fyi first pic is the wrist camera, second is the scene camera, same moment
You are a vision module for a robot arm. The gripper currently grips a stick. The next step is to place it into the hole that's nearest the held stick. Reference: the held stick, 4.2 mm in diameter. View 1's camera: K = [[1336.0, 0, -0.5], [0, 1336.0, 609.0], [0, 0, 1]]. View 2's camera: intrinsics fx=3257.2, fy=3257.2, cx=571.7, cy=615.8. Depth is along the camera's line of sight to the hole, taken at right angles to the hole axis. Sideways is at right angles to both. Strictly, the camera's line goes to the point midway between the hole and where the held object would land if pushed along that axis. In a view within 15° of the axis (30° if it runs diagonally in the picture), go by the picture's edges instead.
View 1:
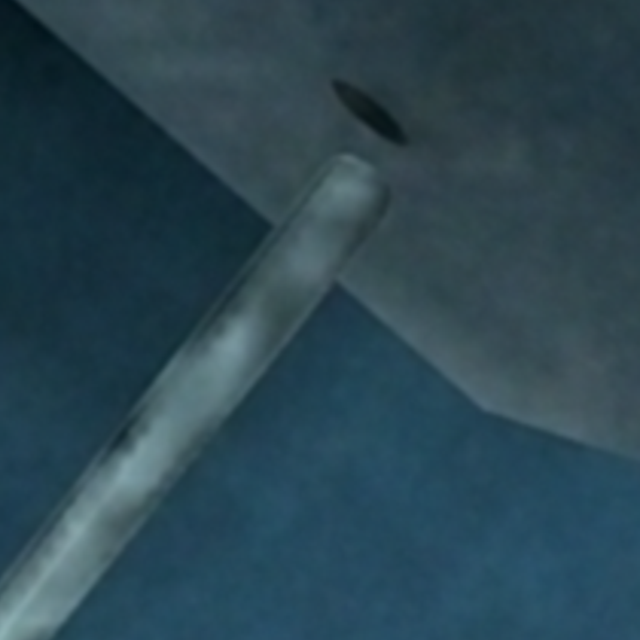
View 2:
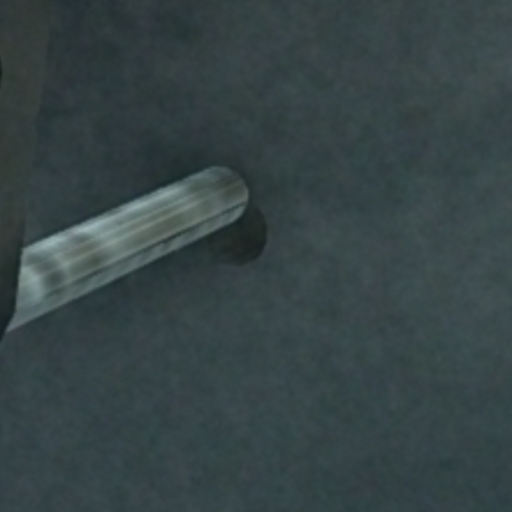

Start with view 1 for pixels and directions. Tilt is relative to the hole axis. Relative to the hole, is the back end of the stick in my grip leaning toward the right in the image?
Yes

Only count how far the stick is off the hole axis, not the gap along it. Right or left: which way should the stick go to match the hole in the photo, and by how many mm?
Left, 2 mm

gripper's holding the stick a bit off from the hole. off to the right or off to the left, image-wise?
to the right

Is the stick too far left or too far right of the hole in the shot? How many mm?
Right, 2 mm

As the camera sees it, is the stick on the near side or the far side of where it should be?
the near side

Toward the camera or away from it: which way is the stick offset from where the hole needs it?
Toward
